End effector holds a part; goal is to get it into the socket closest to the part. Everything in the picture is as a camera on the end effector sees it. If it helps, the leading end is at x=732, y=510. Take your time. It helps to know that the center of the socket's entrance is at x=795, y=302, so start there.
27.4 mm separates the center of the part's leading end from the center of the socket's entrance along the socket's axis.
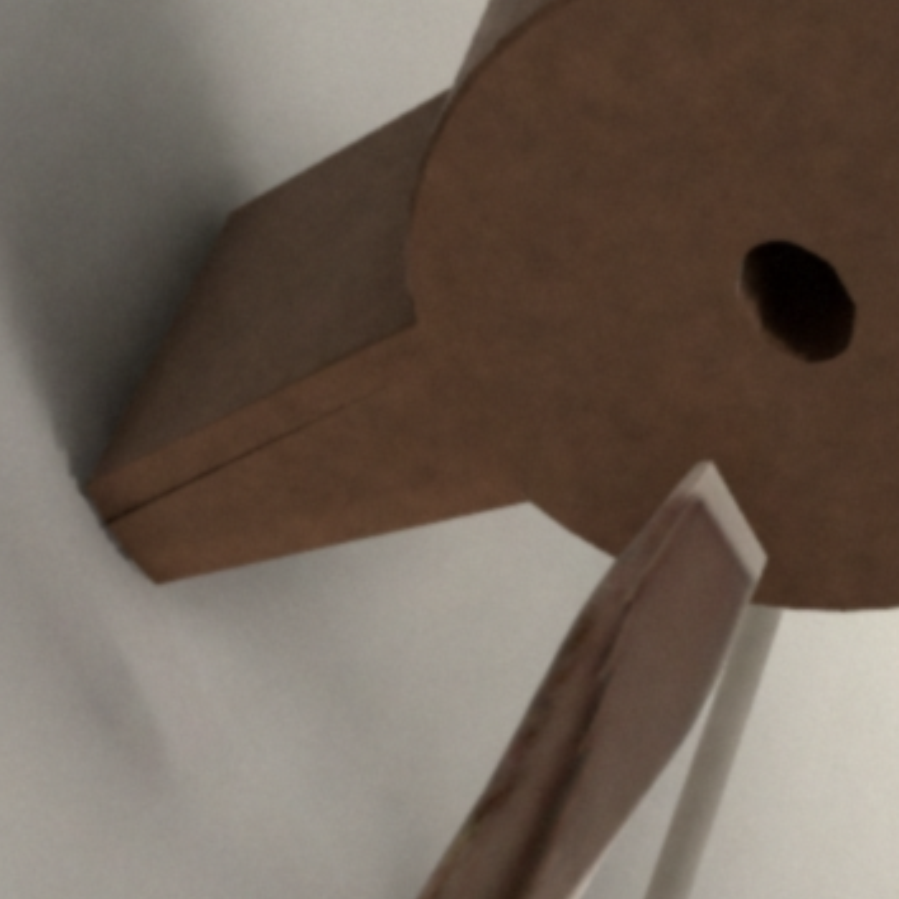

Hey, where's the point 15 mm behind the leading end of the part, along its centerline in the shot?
x=597, y=734
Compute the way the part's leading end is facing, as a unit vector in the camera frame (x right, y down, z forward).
[0.54, -0.58, 0.61]
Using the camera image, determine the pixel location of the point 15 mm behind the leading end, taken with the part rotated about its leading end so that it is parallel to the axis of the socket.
x=689, y=726
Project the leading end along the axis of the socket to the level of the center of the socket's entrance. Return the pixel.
x=792, y=209
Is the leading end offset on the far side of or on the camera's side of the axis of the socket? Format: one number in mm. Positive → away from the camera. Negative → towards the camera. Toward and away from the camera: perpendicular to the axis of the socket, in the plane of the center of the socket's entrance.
-5.8
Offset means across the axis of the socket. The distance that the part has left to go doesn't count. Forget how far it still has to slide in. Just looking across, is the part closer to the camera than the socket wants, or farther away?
closer
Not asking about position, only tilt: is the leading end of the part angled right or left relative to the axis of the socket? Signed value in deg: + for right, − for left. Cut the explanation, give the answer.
14
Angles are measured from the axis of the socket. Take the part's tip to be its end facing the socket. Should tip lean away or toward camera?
away
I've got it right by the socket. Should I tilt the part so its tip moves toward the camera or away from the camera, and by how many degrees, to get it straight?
Tip away from the camera, 8°
